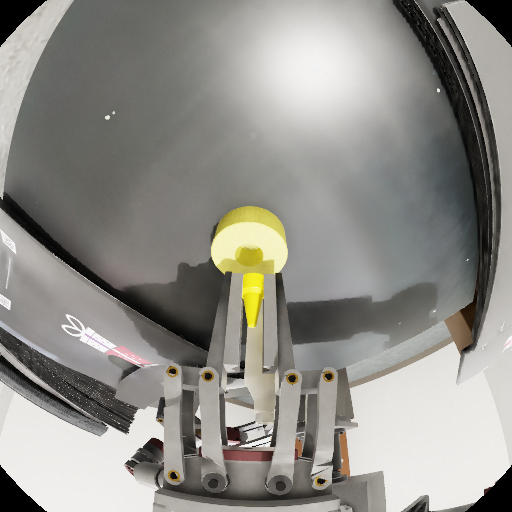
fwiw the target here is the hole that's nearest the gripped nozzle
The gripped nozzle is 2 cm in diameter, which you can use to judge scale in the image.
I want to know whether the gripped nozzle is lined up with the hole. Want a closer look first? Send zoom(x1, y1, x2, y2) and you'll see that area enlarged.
zoom(170, 210, 300, 340)
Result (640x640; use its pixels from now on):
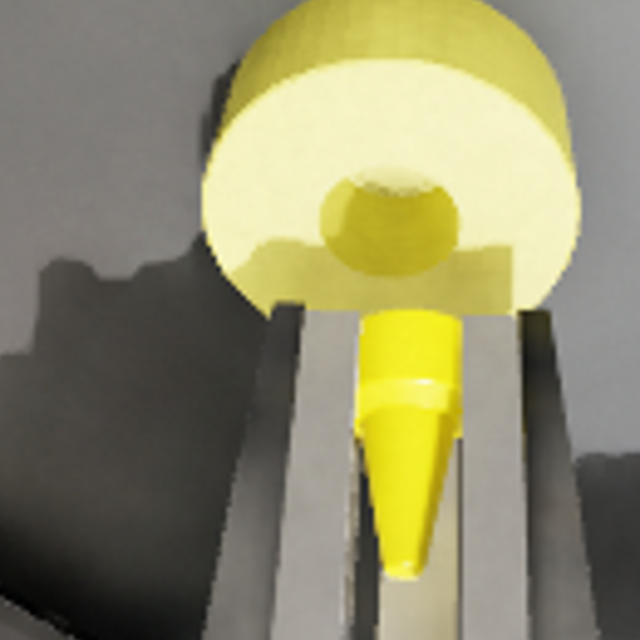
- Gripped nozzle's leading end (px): (410, 344)
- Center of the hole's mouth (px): (389, 224)
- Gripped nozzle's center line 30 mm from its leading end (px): (405, 544)
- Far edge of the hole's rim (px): (386, 278)
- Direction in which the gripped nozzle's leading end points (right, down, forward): [0.02, -0.80, 0.60]
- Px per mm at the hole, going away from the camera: 5.3
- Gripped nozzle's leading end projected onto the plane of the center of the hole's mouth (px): (414, 266)
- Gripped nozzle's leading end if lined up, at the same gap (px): (383, 301)
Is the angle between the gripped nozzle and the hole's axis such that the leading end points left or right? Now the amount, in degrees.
Left, 1°
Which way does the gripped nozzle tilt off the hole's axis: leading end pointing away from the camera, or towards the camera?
Towards
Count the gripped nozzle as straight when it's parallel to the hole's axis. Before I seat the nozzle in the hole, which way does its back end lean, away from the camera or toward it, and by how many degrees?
Away from the camera, by 14 degrees.
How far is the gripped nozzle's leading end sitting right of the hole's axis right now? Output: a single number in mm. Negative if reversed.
4.1
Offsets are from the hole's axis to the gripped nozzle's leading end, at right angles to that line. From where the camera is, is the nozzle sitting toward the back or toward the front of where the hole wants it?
back
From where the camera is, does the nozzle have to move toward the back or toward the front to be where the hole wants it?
front
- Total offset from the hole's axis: 8.9 mm
